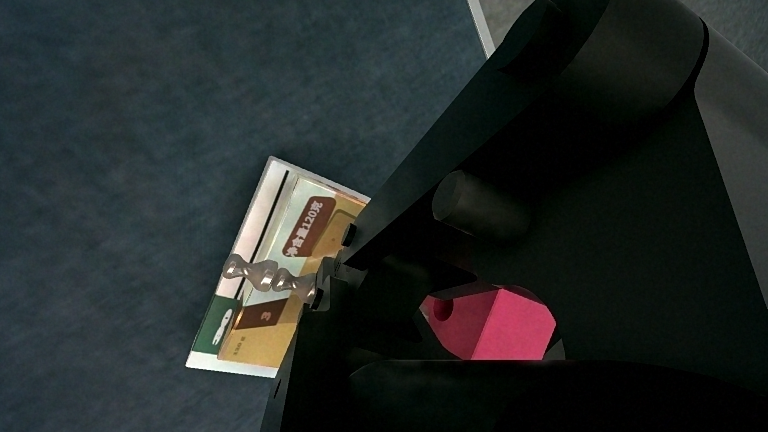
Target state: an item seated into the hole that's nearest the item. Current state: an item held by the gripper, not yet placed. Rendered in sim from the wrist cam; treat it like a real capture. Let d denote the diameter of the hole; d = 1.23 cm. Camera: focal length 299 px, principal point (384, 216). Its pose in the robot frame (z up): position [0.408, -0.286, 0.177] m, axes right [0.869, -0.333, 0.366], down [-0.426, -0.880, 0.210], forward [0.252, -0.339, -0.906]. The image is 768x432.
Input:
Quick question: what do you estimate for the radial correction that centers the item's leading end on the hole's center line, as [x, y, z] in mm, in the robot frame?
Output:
[6.5, 6.2, 5.0]
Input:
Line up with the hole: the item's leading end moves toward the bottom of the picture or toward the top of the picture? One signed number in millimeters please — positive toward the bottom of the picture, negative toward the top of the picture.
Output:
-6.8
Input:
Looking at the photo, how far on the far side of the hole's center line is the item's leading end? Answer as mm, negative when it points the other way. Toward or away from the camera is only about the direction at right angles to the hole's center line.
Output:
7.7
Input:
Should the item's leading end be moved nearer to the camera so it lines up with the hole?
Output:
Yes
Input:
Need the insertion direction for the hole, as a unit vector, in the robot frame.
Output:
[0.69, -0.72, 0.00]
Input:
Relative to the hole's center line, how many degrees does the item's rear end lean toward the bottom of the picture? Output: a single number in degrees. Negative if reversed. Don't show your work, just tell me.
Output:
-1
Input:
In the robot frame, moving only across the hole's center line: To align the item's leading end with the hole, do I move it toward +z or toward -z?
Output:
+z
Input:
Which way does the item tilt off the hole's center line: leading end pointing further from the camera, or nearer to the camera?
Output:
Nearer
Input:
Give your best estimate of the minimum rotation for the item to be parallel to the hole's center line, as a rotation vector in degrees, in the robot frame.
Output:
[2, 2, 0]
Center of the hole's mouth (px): (443, 306)
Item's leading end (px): (422, 317)
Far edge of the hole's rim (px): (433, 304)
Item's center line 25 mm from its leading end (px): (372, 304)
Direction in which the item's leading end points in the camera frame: [0.86, 0.35, 0.38]
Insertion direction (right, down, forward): [0.84, 0.34, 0.42]
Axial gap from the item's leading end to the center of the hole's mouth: 3.0 mm
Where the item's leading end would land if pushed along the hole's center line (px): (428, 319)
